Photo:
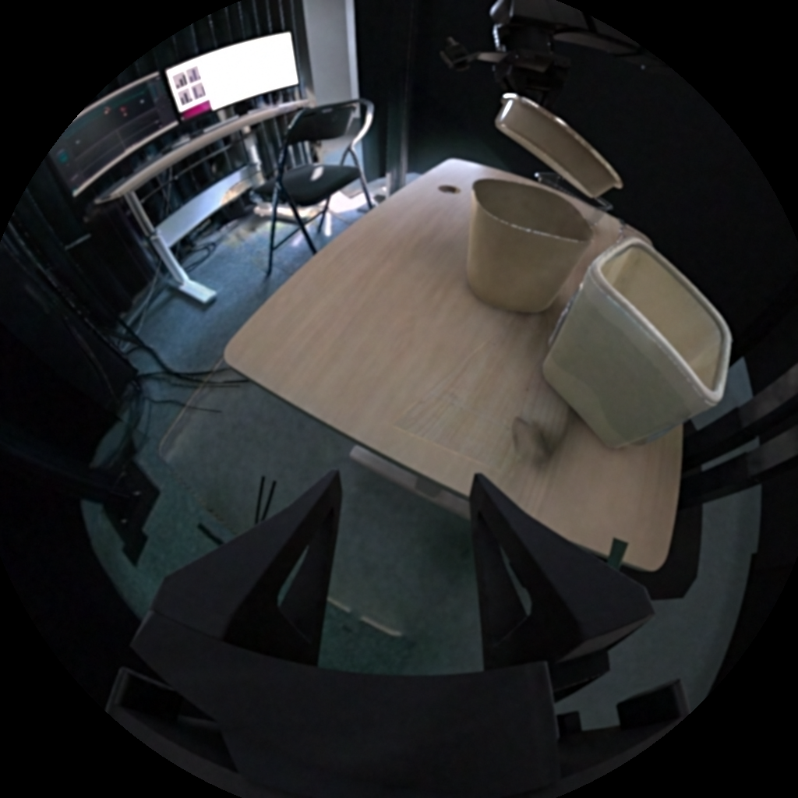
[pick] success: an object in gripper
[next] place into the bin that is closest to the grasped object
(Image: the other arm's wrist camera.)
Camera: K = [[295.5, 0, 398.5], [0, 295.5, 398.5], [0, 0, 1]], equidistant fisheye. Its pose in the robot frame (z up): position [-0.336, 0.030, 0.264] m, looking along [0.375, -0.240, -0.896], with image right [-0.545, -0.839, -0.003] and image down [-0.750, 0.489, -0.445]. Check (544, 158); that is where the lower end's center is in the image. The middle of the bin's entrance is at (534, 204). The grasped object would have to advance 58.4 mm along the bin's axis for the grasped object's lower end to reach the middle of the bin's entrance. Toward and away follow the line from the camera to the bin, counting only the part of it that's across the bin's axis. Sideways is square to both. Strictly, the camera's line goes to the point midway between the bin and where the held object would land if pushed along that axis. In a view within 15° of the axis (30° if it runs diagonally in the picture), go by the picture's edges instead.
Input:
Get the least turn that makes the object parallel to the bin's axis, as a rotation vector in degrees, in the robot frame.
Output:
[-24, 10, 0]

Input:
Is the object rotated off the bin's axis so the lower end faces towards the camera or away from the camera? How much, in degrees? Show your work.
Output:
If it were straight, the object would be seen about 78° from end-on
It's seen about 94° from end-on
Its upper end leans 94 - 78 = 16° away from the camera, so its lower end points towards the camera
Final answer: towards, 16°

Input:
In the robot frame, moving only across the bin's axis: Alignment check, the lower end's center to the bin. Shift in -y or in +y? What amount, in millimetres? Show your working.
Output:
Move right ≈ 3.6 mm, along [-0.85, -0.52, 0.00]
Move away from the camera ≈ -12.2 mm, along [0.52, -0.85, 0.00]
y: 3.6 × -0.52 + -12.2 × -0.85 = 8.5 mm
Final answer: +y, 8.5 mm

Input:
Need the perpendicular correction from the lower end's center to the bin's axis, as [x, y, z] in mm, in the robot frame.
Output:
[-9.4, 8.6, 0.0]

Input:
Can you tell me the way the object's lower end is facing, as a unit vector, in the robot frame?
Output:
[0.17, 0.41, -0.90]

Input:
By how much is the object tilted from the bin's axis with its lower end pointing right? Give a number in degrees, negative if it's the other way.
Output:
-21

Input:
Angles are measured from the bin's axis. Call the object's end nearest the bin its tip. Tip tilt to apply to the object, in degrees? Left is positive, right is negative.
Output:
-21°

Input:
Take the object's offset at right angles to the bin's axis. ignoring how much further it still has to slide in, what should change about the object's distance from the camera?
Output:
make it closer

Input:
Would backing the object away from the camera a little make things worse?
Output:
Yes
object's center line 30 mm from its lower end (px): (559, 140)
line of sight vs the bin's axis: 69°
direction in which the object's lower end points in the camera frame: [-0.43, 0.47, 0.77]
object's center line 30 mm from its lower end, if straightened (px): (550, 135)
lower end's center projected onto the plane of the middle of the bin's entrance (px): (532, 200)
